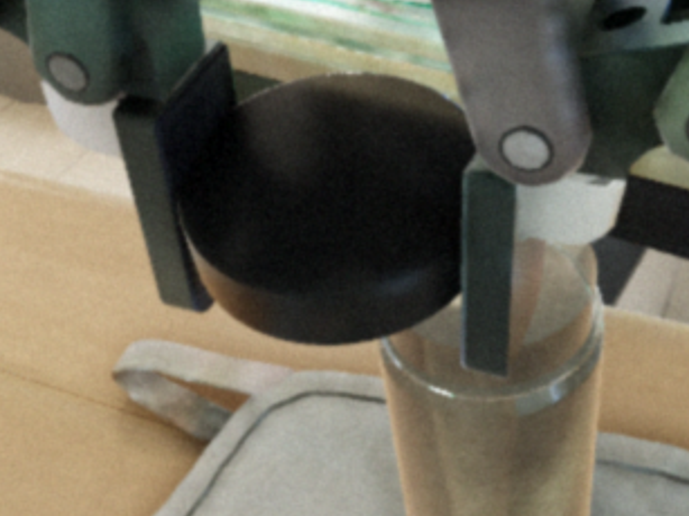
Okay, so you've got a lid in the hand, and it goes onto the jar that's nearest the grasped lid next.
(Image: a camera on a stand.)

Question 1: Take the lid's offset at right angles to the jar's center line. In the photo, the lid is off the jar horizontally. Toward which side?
The left side

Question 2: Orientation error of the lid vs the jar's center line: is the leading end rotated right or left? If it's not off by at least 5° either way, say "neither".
neither

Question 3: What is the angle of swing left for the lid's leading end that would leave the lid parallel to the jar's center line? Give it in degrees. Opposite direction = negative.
-0.7

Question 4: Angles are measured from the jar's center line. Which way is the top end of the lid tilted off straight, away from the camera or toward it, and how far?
Toward the camera, 6.5 degrees

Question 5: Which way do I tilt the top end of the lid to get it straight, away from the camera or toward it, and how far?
Away from the camera, 6.5 degrees

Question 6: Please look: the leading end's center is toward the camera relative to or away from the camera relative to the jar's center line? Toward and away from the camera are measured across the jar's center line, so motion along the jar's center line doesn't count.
toward

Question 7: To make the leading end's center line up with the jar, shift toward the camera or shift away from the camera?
away
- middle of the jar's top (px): [486, 266]
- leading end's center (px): [343, 222]
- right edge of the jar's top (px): [595, 254]
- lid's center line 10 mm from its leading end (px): [334, 174]
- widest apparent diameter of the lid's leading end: 301 px
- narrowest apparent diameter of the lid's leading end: 220 px
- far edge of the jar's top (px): [472, 197]
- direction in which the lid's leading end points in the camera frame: [0.07, 0.65, 0.76]
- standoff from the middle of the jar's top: 18 mm
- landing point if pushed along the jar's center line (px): [359, 307]
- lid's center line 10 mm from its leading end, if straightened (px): [333, 168]
